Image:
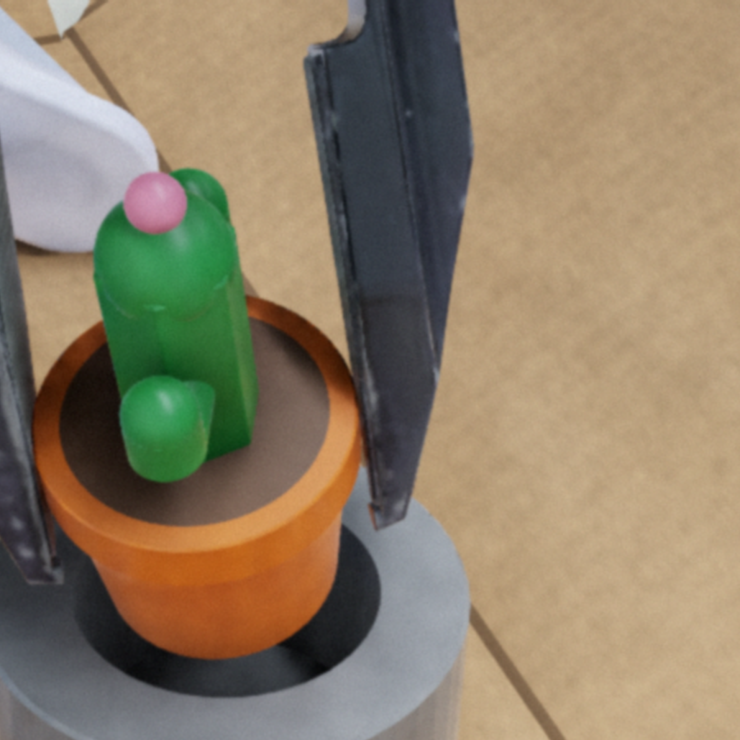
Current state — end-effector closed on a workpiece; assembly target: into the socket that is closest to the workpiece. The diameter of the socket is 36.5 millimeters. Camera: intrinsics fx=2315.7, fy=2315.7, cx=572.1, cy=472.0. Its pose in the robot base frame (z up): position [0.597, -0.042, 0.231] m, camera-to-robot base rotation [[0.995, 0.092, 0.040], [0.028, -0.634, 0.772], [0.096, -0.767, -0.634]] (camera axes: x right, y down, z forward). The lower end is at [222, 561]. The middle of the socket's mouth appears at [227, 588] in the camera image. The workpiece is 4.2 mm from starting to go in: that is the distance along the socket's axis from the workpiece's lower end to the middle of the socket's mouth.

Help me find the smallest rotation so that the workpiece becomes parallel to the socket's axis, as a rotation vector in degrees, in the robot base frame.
[-16, 4, 0]
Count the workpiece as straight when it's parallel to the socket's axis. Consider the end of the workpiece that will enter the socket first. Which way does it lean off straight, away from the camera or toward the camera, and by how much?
Away from the camera, 15°
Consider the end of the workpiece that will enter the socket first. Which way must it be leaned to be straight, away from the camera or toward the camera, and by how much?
Toward the camera, 15°
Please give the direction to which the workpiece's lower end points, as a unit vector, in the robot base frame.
[0.06, 0.27, -0.96]
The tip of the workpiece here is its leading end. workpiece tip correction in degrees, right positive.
-6
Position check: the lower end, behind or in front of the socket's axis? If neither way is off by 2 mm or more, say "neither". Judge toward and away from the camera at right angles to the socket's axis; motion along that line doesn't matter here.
neither
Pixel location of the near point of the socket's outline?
[227, 697]
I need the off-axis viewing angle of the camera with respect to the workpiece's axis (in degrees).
34
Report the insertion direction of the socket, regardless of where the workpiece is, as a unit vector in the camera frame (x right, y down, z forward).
[-0.10, 0.77, 0.63]
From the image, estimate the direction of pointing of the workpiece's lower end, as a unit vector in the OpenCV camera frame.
[-0.02, 0.57, 0.82]
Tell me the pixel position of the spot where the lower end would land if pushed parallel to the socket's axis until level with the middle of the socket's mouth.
[222, 587]
